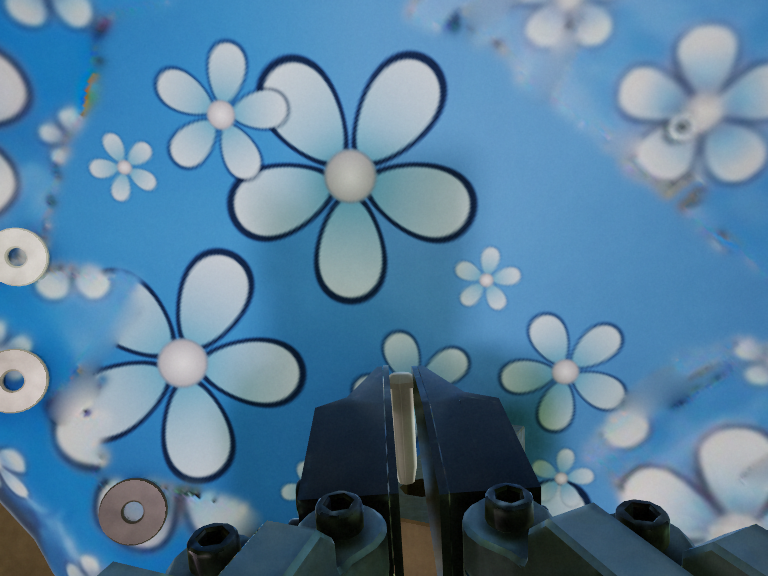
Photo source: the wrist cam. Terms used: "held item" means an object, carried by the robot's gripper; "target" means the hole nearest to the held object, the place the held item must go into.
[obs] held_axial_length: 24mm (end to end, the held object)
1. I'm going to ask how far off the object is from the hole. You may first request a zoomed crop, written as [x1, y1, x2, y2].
[320, 336, 560, 576]
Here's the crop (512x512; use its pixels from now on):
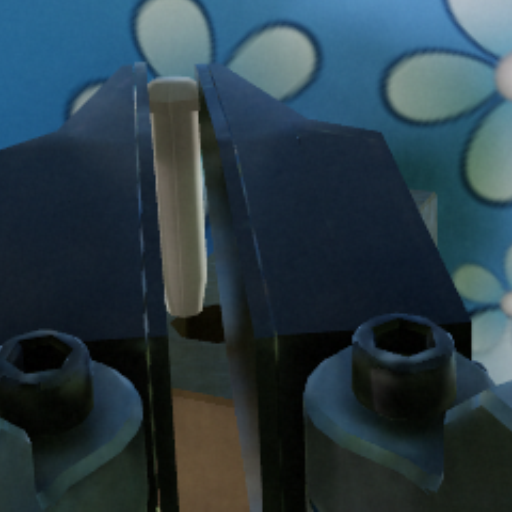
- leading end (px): [184, 310]
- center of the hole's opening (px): [218, 323]
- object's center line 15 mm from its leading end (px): [176, 164]
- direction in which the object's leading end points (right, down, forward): [0.06, 1.00, 0.07]
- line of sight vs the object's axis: 68°
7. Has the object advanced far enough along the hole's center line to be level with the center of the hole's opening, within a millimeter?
no
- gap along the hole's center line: 3 mm
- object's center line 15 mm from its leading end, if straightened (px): [179, 165]
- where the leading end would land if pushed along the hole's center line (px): [185, 336]
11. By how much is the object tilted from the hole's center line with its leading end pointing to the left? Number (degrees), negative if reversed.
-1
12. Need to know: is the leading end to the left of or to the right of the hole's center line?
left
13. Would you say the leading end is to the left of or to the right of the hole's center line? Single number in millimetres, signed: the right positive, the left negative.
-3
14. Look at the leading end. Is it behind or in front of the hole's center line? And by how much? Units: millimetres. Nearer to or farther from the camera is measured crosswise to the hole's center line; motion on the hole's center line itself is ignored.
3 mm in front
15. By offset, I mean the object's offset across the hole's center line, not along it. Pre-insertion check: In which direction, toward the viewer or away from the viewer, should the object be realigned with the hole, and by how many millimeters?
Away from the viewer, 3 mm
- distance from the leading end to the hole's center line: 5 mm
